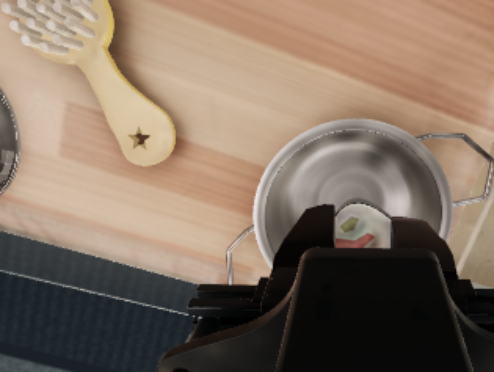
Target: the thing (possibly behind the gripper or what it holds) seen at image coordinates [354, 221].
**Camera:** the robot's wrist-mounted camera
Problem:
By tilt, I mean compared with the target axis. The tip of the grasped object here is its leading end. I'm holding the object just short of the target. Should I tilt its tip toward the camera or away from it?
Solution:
Toward the camera.

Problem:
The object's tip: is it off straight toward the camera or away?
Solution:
Away, by 11.9°.

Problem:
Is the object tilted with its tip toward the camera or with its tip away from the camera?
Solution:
It's tilted 11.9° with its tip away from the camera.
